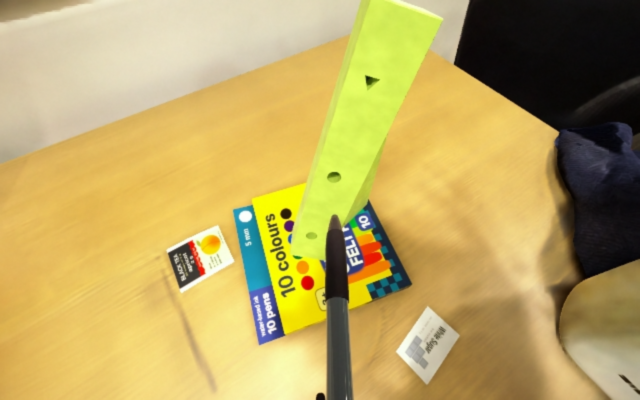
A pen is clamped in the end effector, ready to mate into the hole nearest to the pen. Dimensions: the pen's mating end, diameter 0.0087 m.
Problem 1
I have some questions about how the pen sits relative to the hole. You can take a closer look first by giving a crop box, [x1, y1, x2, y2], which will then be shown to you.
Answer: [280, 110, 420, 250]
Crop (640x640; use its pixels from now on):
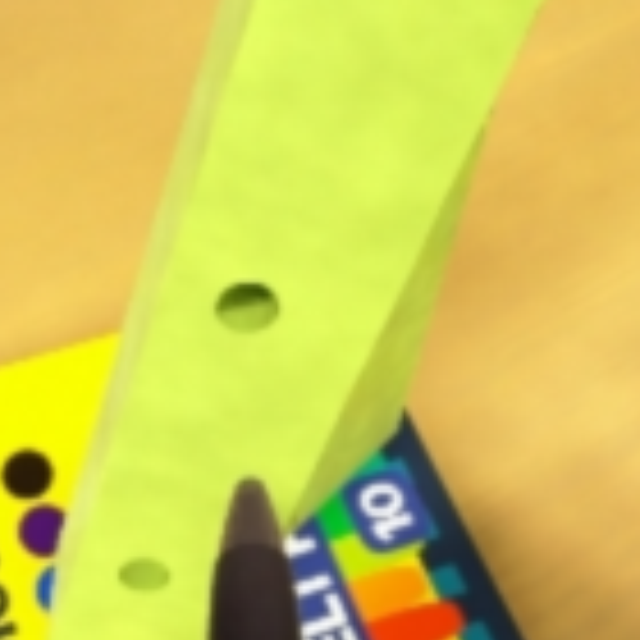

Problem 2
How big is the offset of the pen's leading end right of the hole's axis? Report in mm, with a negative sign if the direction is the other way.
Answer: -0.3

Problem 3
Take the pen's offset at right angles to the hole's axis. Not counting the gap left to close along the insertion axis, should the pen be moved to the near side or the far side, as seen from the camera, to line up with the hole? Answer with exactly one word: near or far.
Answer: near
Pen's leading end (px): (250, 486)
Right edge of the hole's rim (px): (279, 306)
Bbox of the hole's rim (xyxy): [215, 282, 279, 333]
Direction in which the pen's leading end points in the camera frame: [0.02, -0.68, 0.74]
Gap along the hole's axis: 34.1 mm
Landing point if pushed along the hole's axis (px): (245, 323)
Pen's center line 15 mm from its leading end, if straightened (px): (253, 575)
